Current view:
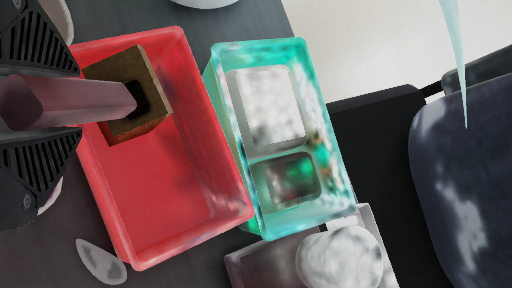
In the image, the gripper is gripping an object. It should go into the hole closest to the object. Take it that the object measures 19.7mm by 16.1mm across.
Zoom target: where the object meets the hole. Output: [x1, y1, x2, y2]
[70, 60, 180, 170]
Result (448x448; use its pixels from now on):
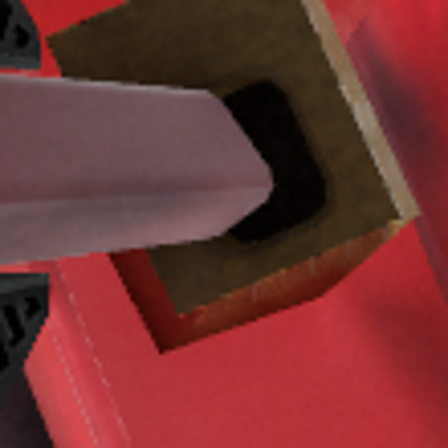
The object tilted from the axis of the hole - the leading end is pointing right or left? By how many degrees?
Right, 6°
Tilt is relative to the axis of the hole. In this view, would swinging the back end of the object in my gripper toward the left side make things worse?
Yes
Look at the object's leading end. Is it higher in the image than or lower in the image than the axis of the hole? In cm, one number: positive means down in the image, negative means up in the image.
0.03
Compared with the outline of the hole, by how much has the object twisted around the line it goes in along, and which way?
Anticlockwise, 12°.
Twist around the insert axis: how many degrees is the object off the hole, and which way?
12°, counterclockwise
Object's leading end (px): (203, 165)
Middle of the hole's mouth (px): (245, 162)
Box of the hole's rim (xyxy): [164, 77, 326, 247]
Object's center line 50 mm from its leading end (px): (61, 168)
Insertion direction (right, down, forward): [-0.04, -0.11, 0.99]
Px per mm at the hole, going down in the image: 6.6
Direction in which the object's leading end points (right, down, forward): [0.07, -0.10, 0.99]
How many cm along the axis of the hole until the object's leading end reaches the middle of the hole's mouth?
Hard to tell from nearly end-on: roughly 0.00 to 2.80 cm. A look from the side would settle it.
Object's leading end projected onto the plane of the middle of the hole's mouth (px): (208, 165)
